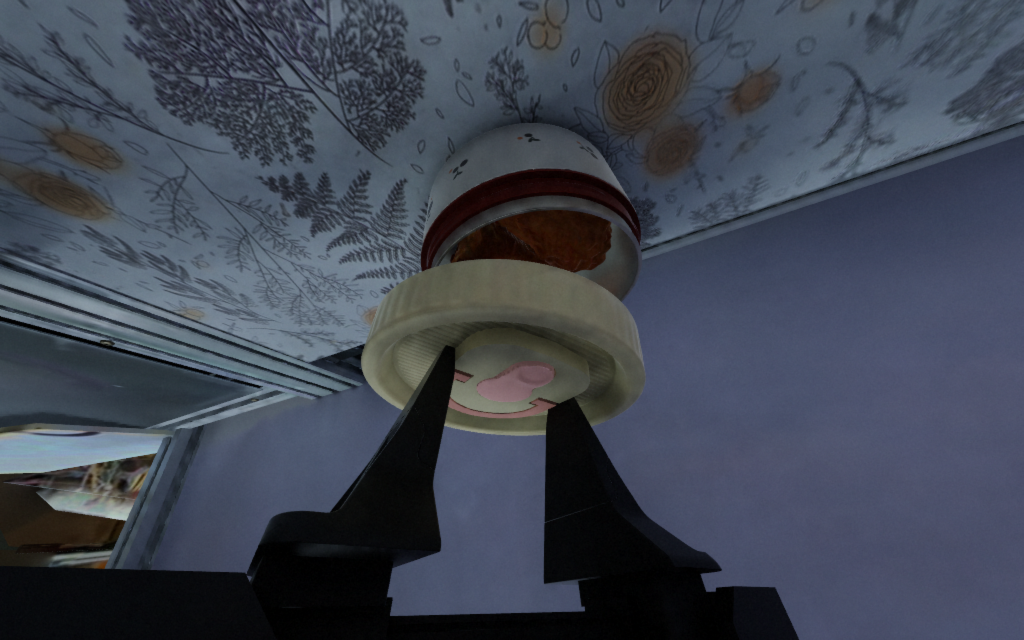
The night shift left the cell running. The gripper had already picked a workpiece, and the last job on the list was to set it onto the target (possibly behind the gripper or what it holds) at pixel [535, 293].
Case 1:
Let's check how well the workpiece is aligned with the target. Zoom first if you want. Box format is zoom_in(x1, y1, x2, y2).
zoom_in(270, 20, 760, 510)
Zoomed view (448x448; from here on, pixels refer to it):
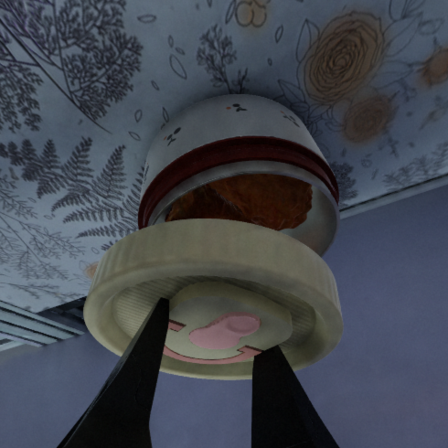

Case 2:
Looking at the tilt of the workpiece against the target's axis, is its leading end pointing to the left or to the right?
Right

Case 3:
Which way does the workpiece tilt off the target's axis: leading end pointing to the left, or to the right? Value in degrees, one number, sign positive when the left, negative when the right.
-9

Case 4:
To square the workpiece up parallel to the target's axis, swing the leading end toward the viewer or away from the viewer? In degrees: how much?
6° toward

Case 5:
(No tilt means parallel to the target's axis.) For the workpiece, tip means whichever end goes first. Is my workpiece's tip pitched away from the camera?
Yes.

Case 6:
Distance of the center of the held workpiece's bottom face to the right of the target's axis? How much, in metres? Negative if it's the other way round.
-0.0193

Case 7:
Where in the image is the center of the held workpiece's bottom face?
[215, 305]

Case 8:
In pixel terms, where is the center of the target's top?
[242, 249]

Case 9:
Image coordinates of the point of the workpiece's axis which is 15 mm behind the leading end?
[213, 331]

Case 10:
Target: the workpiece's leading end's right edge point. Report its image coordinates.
[334, 303]

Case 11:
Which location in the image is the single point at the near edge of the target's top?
[238, 171]

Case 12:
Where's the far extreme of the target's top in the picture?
[245, 293]

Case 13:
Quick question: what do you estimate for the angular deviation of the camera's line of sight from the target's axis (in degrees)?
54

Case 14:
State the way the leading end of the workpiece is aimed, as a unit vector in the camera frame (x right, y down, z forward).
[0.05, -0.80, 0.60]

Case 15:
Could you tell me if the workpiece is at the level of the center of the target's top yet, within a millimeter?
No

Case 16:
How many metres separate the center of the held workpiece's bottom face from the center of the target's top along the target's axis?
0.0332 m

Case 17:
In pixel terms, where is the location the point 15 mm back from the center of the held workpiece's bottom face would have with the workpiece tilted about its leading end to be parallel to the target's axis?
[218, 332]

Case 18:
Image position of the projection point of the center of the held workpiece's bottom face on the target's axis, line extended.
[252, 301]

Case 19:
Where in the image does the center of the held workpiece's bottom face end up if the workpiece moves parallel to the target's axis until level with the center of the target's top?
[209, 253]
